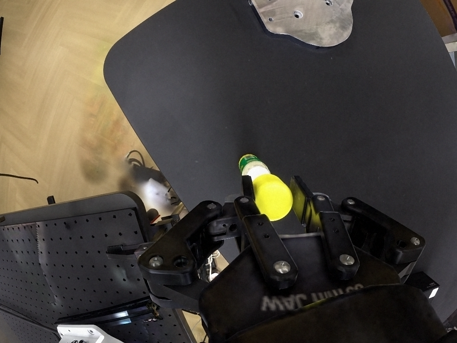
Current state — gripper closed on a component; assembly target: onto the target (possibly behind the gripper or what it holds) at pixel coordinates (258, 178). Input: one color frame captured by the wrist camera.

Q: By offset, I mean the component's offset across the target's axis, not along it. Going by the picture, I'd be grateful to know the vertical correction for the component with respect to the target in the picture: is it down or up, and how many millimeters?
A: Up, 5 mm
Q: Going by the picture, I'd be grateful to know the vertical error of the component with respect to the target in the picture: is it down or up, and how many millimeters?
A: Down, 5 mm
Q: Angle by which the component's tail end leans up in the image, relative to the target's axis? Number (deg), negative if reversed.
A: -1
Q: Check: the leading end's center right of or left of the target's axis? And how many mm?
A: Right, 3 mm
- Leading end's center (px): [266, 191]
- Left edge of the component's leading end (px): [248, 191]
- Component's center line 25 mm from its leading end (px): [272, 200]
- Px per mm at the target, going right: 1.0
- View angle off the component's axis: 18°
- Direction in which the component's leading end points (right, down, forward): [0.01, -0.17, 0.98]
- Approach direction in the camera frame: [0.01, -0.16, 0.99]
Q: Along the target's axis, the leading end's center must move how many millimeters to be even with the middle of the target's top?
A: Hard to tell when looking along the axis: about 15 to 38 mm. A side view would help.
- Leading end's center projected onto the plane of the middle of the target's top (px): [261, 183]
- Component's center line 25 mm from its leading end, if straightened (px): [272, 200]
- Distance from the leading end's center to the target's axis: 6 mm
